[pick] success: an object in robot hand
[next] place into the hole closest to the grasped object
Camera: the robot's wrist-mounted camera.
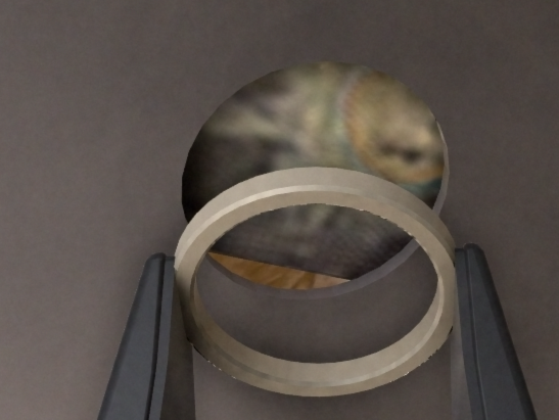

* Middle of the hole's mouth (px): (318, 187)
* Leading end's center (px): (317, 279)
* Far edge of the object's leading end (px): (355, 372)
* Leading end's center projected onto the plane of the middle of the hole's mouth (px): (298, 221)
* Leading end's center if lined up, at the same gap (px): (339, 243)
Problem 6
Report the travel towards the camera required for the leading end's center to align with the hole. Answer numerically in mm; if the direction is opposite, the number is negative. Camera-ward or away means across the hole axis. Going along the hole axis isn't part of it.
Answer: +3.4
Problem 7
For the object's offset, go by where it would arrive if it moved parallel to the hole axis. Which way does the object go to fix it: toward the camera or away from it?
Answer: Toward the camera, 3.4 mm.
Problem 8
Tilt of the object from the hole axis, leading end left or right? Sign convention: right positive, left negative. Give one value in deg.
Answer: +13
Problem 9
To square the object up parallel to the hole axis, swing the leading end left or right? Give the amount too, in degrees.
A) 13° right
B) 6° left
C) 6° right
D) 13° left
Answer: D
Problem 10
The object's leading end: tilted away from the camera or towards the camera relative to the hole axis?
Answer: Towards
